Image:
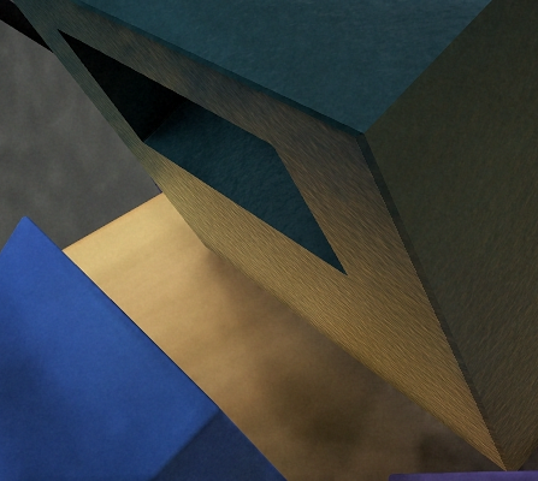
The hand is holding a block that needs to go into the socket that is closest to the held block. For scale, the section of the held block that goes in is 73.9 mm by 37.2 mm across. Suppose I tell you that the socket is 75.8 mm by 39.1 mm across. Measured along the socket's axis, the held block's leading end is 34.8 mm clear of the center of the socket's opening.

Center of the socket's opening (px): (191, 143)
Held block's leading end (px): (151, 341)
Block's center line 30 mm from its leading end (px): (42, 447)
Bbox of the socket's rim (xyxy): [55, 26, 348, 277]
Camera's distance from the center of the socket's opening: 16.4 cm
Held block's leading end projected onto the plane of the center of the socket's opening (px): (265, 222)
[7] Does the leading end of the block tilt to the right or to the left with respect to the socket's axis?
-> Right
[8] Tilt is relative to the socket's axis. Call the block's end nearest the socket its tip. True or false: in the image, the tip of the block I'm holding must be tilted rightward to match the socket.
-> False
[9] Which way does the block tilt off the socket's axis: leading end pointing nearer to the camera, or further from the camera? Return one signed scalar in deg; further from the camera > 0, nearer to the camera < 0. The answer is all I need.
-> +1
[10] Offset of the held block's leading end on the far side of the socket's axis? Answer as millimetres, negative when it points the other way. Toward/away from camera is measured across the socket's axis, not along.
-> +4.5
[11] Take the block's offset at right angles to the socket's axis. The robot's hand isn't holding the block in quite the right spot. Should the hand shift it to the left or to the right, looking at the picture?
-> It should shift it to the left.
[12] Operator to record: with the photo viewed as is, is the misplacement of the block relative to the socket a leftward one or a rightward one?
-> Rightward
